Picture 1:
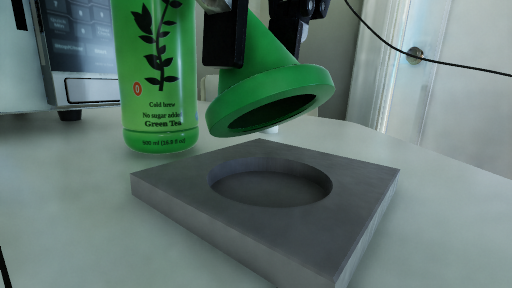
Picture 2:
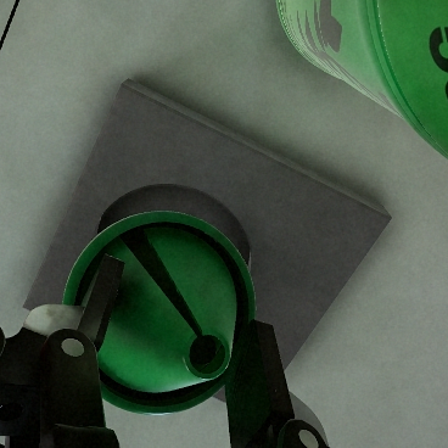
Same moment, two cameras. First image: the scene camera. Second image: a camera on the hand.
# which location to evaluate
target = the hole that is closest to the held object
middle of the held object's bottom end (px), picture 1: (272, 115)
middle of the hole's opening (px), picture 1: (269, 176)
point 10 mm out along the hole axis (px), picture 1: (270, 159)
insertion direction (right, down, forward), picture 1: [-0.04, 0.96, 0.26]
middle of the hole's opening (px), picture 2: (169, 259)
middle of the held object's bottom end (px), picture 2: (158, 306)
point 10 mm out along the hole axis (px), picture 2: (166, 271)
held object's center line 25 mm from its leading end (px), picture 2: (171, 319)
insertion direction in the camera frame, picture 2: [0.10, -0.30, 0.95]
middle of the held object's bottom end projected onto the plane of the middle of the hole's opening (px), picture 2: (170, 258)
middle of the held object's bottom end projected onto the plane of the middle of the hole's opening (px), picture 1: (268, 175)
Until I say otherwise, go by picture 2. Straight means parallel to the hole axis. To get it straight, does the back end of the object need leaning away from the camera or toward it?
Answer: Away from the camera
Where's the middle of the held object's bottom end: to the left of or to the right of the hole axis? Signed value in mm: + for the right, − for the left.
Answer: 0.3
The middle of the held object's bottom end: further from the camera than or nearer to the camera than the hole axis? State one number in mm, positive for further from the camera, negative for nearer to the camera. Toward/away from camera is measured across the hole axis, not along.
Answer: -0.4
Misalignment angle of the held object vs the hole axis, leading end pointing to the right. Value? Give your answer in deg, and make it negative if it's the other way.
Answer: -11
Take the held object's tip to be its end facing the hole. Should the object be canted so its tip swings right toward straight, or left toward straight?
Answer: Right
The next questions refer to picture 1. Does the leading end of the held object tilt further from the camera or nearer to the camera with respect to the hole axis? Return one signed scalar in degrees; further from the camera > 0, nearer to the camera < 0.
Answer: -22
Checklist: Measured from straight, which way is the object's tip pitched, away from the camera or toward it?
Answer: The tip is pitched 22° toward the camera.
